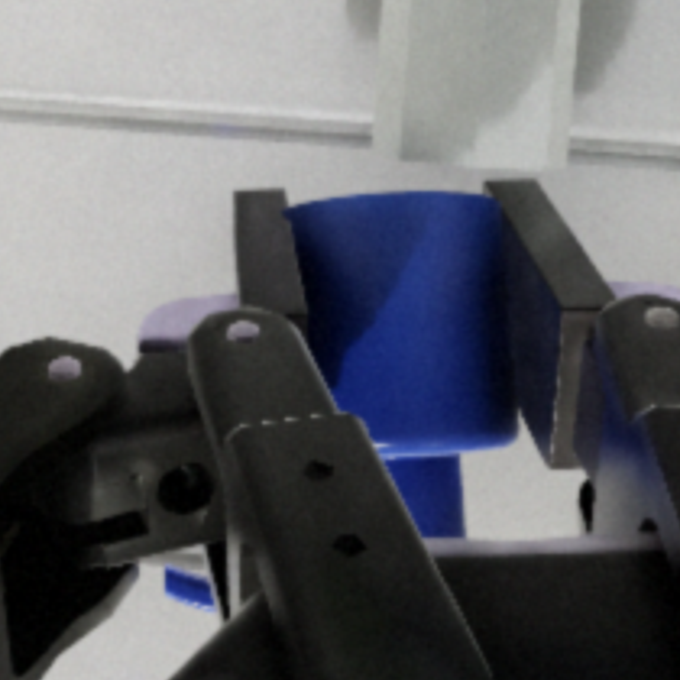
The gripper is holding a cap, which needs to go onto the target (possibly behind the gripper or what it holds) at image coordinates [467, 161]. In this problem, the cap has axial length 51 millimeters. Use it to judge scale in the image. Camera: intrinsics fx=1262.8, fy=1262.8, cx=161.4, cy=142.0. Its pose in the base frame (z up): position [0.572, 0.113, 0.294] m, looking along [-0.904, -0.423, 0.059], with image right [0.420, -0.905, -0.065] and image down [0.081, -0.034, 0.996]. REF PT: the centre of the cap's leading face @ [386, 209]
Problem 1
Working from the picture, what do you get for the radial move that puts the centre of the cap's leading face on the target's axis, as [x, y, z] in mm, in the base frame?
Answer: [5.8, -8.2, 0.0]
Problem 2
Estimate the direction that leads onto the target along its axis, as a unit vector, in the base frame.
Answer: [0.00, 0.00, -1.00]
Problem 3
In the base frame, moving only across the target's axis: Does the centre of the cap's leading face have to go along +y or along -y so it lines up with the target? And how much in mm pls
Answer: 8 mm -y
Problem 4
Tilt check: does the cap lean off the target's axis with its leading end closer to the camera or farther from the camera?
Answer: farther
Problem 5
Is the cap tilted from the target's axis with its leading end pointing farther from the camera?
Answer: yes
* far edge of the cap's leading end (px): [392, 224]
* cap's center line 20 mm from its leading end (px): [397, 361]
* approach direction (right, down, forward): [0.07, -1.00, -0.06]
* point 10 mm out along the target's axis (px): [461, 236]
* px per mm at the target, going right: 7.8
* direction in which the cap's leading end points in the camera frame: [-0.03, -0.98, 0.21]
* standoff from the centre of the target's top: 7 mm
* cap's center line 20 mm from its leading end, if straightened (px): [375, 357]
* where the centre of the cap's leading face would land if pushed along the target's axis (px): [390, 155]
